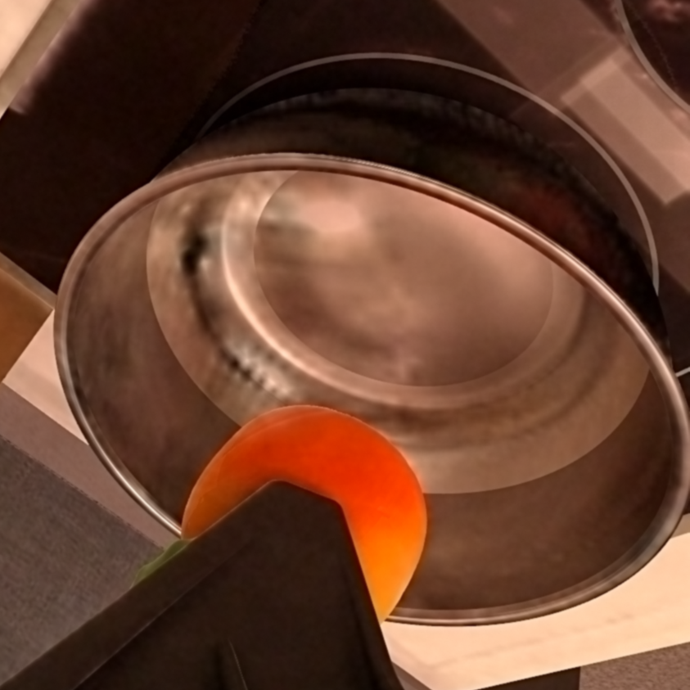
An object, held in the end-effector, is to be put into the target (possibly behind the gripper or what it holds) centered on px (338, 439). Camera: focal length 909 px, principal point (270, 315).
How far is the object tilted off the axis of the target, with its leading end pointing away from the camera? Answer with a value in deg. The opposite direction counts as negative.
19
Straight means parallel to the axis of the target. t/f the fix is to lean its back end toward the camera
false
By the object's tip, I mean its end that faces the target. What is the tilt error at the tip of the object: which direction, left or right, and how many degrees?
Right, 9°
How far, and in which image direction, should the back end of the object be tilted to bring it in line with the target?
9° to the right
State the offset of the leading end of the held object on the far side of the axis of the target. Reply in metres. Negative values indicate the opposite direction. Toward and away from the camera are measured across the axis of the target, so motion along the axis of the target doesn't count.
0.001
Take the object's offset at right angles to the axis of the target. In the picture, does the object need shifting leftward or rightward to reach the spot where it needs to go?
It needs shifting leftward.
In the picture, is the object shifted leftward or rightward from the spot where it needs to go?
It's shifted rightward.
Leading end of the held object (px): (324, 497)
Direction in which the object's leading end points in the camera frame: [0.39, -0.33, 0.86]
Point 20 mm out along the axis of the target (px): (308, 528)
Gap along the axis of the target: 0.013 m
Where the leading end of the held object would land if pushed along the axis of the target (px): (342, 443)
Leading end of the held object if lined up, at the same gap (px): (320, 494)
